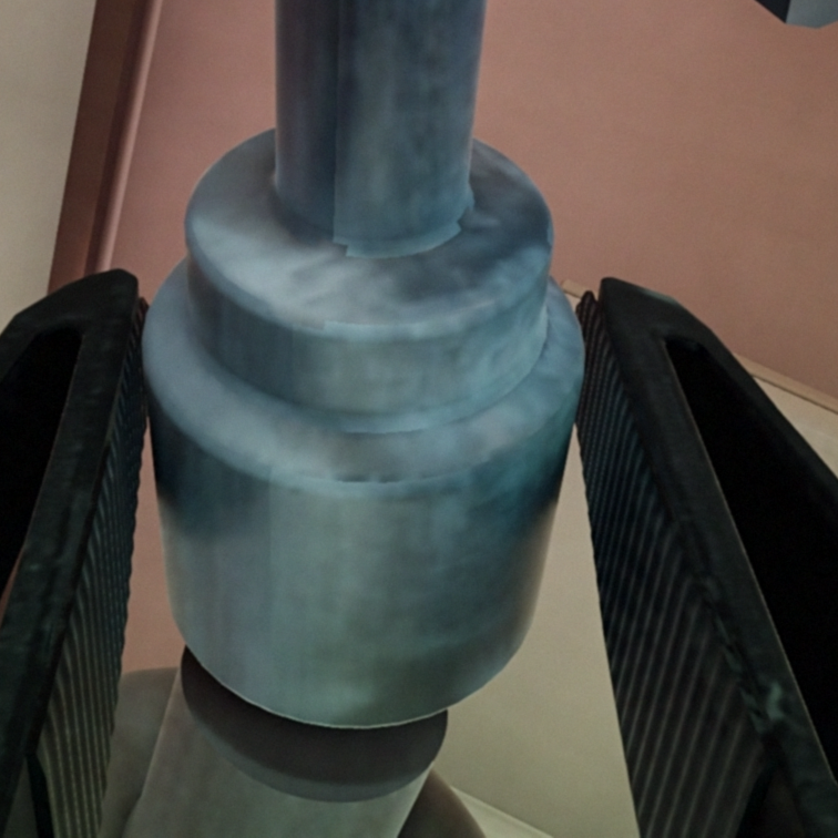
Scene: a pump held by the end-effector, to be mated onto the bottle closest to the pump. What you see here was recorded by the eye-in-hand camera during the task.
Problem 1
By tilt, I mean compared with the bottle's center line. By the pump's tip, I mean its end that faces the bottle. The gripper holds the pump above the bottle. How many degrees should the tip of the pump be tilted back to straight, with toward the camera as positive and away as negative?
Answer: +10°
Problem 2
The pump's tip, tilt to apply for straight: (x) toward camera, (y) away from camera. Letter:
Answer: x
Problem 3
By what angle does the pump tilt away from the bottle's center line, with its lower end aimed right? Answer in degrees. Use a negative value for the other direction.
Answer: 11
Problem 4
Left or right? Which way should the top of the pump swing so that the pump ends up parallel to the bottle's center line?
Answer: right
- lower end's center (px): (353, 572)
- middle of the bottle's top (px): (317, 684)
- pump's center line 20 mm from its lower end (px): (361, 390)
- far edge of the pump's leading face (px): (396, 446)
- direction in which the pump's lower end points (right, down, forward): [-0.04, 0.72, 0.70]
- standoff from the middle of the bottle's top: 13.7 mm
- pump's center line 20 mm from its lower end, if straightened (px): (427, 379)
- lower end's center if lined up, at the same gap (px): (360, 574)
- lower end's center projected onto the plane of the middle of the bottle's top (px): (310, 683)
